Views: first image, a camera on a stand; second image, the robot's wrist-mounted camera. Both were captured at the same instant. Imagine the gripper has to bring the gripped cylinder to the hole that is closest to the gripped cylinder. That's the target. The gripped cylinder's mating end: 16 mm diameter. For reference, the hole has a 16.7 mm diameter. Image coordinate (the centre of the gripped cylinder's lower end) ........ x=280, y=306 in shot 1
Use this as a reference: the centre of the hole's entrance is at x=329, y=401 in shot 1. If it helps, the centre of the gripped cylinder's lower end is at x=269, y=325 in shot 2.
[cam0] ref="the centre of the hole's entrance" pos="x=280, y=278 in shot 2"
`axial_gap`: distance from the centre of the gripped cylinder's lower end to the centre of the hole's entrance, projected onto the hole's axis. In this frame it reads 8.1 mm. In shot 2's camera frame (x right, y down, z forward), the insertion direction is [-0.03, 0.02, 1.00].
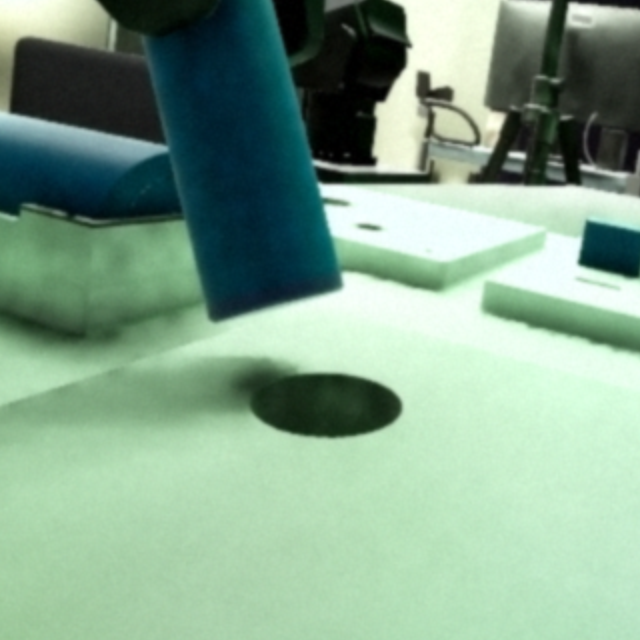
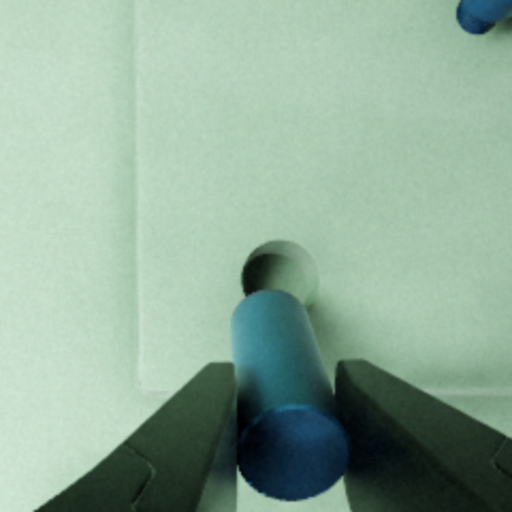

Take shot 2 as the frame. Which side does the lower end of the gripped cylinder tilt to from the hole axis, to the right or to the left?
Right
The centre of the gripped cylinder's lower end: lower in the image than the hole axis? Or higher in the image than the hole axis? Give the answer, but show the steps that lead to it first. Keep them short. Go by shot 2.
Lower end at x=269, y=325, hole at x=280, y=278
Gap along the axis ≈ 8.1 mm
Pushed straight in, it lands at x=264, y=329
Its miss has a component of 50.6 px toward the bottom of the picture
Scale that way ≈ 4.62 px/mm
Offset = 50.6 / 4.62 = 11.0 mm
Final answer: Lower
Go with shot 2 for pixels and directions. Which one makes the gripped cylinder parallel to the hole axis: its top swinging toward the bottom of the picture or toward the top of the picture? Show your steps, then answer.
Lower end at x=269, y=325
30 mm back along its center line: x=281, y=392
If it were straight, that would be at x=294, y=307
The difference has a component of 83.6 px toward the bottom of the picture
At about 6.15 px/mm, that's 83.6 / 6.15 = 13.6 mm
Its top leans asin(13.6 / 30) = 27° that way, so its lower end points toward the top of the picture
Final answer: Up
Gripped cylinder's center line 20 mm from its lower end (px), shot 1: x=243, y=154
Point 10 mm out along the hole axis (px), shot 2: x=288, y=270
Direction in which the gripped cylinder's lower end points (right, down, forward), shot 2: [0.02, -0.44, 0.90]
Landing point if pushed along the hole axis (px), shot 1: x=272, y=367
